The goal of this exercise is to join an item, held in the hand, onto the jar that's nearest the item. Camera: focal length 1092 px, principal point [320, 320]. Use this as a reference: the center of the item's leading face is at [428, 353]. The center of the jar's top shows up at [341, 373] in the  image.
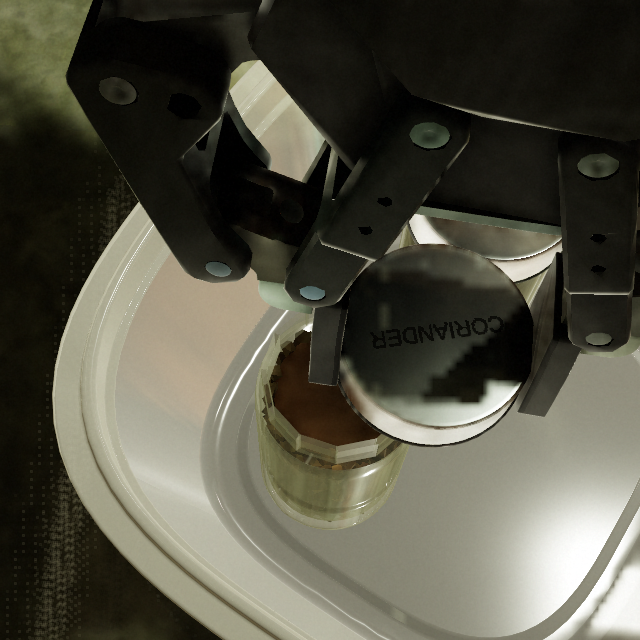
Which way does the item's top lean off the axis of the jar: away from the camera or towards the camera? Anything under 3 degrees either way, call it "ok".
ok
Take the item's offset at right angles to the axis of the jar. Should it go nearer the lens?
Yes
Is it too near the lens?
No
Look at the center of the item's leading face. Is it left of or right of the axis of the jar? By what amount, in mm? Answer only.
18.6 mm right
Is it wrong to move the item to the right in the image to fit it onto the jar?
Yes
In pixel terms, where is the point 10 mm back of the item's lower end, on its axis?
[434, 339]
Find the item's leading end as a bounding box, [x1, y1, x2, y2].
[331, 265, 524, 448]
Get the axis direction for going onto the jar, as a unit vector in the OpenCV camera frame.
[-0.03, 0.38, 0.93]
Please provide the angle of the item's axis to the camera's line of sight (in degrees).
21
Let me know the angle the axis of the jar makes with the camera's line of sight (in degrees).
19
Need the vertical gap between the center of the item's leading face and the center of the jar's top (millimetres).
6.9
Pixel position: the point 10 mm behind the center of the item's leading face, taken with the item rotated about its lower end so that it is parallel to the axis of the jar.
[433, 338]
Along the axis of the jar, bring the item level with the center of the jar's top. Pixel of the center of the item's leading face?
[424, 364]
